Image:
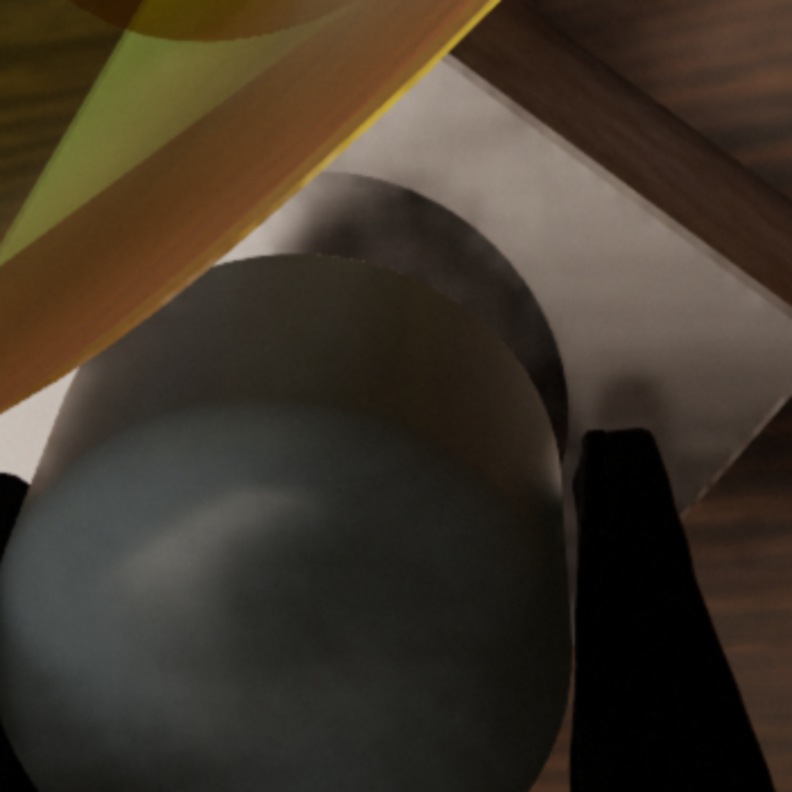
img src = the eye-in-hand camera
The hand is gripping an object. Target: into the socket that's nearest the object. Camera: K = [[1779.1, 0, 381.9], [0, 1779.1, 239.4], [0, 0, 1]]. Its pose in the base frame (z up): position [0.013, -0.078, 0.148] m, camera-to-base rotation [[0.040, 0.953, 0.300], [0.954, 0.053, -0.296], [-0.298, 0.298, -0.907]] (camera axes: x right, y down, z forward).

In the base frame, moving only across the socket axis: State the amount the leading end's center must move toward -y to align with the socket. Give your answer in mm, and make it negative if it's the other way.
5.6
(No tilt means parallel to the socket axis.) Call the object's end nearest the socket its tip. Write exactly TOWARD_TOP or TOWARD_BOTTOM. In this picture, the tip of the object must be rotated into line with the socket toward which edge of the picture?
TOWARD_BOTTOM
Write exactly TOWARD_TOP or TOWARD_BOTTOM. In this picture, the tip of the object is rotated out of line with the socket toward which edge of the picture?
TOWARD_TOP
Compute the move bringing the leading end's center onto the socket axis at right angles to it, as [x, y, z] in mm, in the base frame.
[3.4, -5.6, 0.0]
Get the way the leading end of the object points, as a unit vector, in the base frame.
[-0.08, -0.26, -0.96]
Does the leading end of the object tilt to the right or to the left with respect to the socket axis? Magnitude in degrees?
Left, 15 degrees
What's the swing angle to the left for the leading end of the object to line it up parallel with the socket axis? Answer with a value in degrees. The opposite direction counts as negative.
-15
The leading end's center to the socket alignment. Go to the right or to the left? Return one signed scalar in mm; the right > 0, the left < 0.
-5.4
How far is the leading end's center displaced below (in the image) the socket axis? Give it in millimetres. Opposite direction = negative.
-3.6
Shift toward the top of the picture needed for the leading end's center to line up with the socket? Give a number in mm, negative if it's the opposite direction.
-3.6
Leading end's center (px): (305, 487)
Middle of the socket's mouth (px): (341, 394)
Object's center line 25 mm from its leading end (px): (269, 722)
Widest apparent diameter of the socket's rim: 462 px
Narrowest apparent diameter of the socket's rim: 402 px
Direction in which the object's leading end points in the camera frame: [0.04, -0.38, 0.93]
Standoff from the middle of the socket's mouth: 23.6 mm
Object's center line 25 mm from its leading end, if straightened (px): (148, 683)
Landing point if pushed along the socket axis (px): (406, 360)
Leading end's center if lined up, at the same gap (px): (230, 524)
